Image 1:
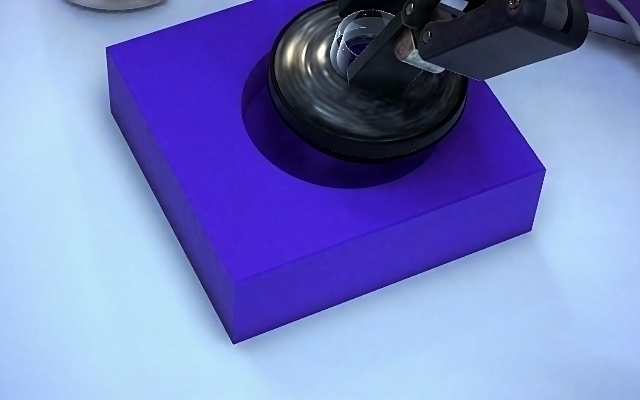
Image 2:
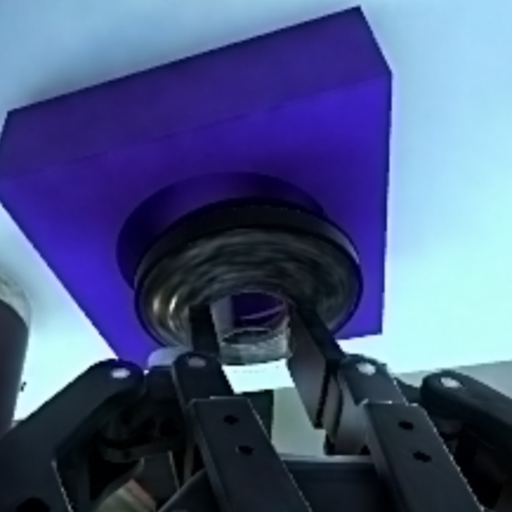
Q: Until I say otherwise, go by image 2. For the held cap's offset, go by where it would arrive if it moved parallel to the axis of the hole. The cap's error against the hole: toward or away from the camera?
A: Toward
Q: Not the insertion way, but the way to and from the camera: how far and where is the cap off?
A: 6 mm too close to the camera
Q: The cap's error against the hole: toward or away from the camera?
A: Toward
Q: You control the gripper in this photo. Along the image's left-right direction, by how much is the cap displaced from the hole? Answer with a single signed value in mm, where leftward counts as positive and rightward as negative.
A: -7 mm
